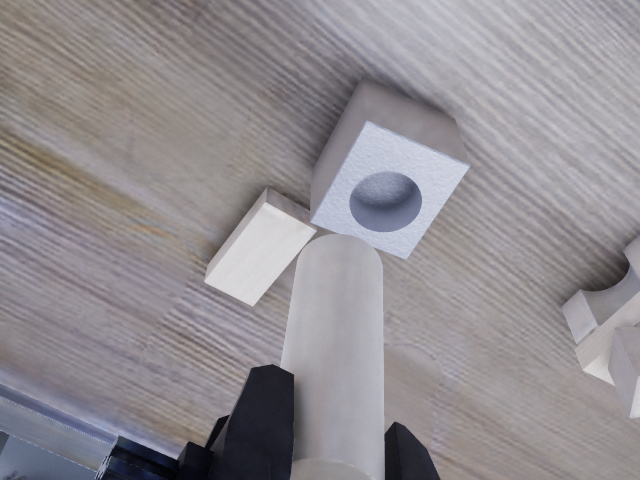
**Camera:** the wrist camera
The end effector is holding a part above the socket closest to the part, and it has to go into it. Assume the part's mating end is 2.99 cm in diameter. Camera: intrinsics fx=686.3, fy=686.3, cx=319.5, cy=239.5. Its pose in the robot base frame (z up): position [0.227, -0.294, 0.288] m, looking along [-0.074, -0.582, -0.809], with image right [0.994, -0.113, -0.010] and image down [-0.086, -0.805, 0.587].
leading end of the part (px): (339, 269)
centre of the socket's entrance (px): (385, 202)
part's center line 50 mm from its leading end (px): (330, 374)
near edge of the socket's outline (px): (383, 171)

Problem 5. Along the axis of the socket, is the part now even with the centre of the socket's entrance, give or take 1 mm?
no
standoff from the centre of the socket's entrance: 58 mm
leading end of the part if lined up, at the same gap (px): (396, 291)
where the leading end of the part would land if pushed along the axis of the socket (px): (337, 182)

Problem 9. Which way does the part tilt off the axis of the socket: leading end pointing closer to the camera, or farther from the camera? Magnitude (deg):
farther, 1°

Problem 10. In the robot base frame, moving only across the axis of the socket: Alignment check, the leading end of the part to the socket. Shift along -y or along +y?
-y

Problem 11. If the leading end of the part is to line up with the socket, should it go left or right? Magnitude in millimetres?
right, 19 mm

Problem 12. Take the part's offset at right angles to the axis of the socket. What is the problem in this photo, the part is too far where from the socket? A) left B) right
A

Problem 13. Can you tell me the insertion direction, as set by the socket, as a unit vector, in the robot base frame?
[0.00, 0.00, -1.00]

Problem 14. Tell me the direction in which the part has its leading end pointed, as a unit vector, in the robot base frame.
[0.06, -0.03, -1.00]

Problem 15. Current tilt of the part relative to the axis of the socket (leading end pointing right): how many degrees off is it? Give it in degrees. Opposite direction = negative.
4

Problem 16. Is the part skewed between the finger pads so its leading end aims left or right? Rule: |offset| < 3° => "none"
none

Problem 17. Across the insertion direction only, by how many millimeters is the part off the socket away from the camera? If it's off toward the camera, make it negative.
-12 mm

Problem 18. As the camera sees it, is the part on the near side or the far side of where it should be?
the near side
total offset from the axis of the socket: 23 mm
